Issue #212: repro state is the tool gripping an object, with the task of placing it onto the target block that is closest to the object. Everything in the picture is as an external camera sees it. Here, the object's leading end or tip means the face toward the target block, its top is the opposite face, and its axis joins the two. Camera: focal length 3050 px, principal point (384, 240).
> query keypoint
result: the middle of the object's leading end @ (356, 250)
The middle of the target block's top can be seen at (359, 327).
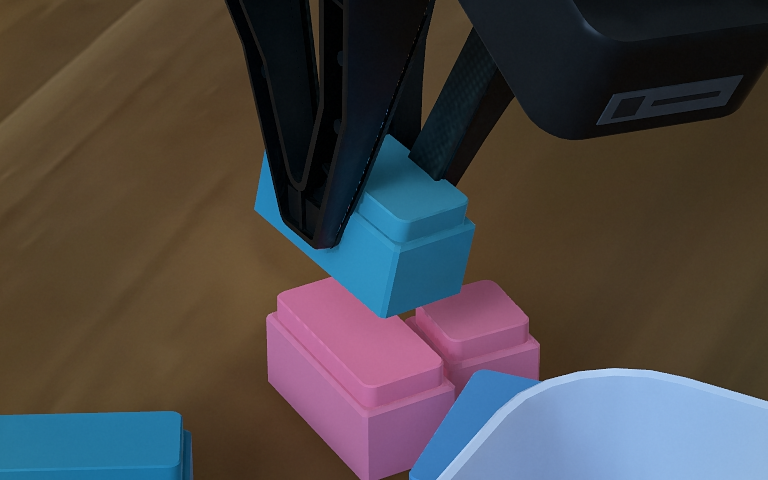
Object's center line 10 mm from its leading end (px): (365, 207)
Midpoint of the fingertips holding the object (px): (362, 218)
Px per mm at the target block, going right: 5.3
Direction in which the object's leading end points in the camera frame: [-0.17, 0.81, 0.55]
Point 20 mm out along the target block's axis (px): (358, 238)
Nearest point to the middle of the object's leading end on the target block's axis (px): (358, 268)
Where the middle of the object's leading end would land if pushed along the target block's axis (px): (356, 308)

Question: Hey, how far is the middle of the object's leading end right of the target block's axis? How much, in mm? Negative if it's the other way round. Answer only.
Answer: -0.4

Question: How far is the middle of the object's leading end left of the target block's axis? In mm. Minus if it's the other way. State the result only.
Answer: 0.4

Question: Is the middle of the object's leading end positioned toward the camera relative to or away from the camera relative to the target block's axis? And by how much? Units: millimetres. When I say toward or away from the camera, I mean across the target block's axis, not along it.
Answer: 6.6 mm away

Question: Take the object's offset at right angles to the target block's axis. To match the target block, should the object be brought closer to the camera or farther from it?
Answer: Closer

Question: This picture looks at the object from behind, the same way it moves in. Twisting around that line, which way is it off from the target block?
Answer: Counterclockwise.

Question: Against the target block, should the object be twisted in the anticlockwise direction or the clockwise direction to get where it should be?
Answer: clockwise

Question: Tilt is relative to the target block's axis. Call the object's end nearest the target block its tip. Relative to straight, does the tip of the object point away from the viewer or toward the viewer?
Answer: away

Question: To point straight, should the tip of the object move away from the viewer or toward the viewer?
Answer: toward

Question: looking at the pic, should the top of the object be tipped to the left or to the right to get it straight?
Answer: left

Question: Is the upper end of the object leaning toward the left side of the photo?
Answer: No
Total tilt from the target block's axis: 10 degrees
